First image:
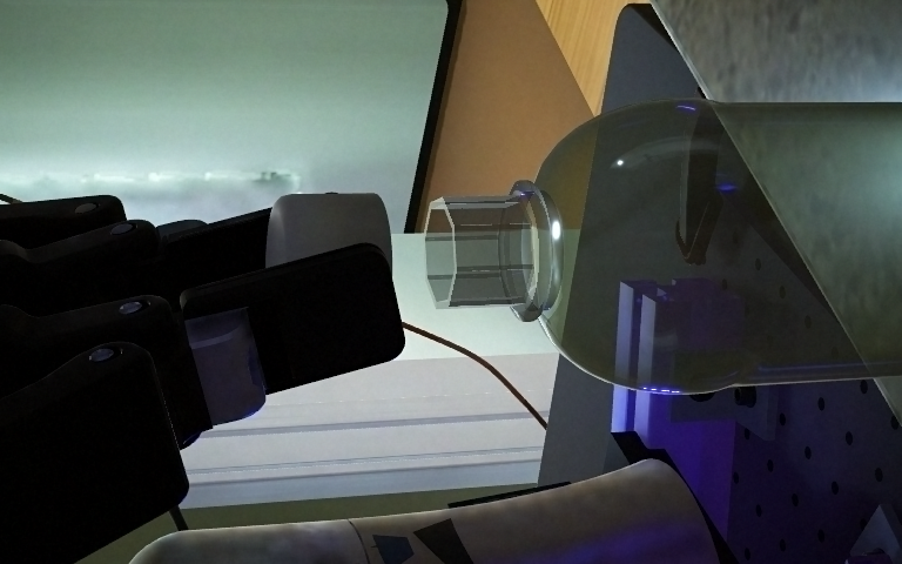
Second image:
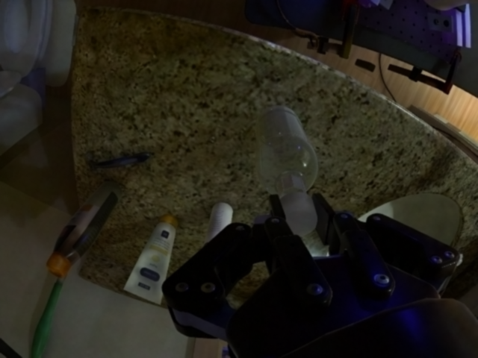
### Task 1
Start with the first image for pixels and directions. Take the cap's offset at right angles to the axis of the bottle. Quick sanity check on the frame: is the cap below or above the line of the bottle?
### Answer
Below

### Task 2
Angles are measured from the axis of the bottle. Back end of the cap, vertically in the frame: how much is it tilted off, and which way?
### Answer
2°, up

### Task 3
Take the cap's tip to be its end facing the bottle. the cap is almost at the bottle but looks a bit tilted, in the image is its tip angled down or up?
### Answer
its tip is angled down.

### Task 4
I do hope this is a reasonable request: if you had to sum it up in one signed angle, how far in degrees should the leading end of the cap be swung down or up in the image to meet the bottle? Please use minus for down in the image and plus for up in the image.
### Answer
+2°
